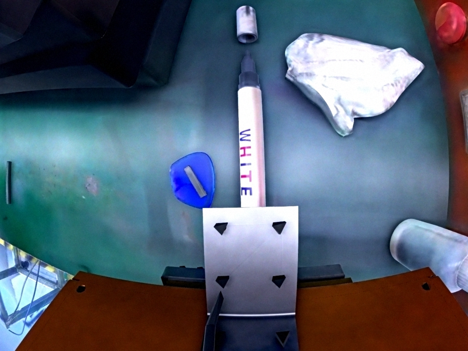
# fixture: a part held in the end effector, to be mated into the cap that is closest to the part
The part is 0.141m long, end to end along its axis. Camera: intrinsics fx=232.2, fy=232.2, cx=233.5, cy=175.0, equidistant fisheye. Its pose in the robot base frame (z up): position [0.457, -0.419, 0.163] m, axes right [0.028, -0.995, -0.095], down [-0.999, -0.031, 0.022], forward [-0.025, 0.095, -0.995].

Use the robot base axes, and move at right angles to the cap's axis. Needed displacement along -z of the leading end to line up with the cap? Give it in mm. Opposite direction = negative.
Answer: -2
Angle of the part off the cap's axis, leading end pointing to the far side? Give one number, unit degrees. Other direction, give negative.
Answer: 3
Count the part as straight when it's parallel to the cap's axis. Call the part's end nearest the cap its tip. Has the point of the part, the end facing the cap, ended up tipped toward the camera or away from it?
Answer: Away from it
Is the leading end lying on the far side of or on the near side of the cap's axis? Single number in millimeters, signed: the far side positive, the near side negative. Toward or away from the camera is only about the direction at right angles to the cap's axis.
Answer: 2
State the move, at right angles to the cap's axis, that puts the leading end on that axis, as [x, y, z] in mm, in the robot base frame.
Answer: [0.0, -0.7, 1.9]
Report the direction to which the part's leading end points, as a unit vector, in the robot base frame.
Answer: [1.00, 0.06, -0.05]
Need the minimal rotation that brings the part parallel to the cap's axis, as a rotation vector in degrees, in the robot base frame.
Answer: [0, -3, 0]
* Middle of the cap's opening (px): (247, 38)
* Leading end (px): (247, 49)
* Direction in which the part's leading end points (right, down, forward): [-0.03, -1.00, 0.03]
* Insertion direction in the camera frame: [-0.03, -1.00, -0.02]
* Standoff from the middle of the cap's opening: 10 mm
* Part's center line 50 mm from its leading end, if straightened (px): (250, 113)
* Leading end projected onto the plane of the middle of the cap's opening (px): (246, 39)
